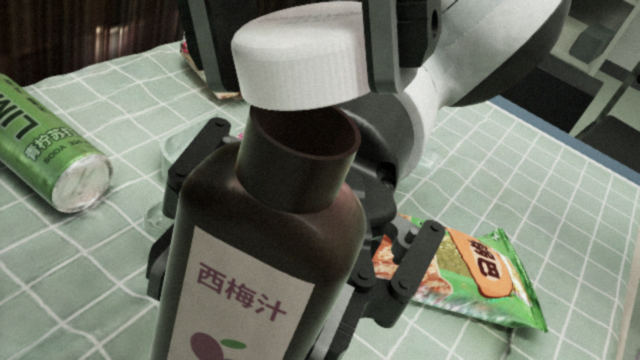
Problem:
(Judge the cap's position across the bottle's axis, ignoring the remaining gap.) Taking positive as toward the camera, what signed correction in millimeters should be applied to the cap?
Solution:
-2.4 mm
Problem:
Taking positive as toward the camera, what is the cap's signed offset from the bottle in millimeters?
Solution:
+2.4 mm
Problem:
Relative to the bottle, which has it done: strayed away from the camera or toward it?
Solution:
toward
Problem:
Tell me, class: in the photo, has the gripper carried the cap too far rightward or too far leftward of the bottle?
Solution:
It has carried it too far leftward.
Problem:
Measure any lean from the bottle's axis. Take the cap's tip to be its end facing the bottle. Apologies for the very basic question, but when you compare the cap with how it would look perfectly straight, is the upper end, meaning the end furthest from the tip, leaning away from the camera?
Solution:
Yes
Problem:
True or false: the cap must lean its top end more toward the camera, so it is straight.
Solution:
True
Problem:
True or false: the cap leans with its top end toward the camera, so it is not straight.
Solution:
False
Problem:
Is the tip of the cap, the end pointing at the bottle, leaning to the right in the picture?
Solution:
Yes
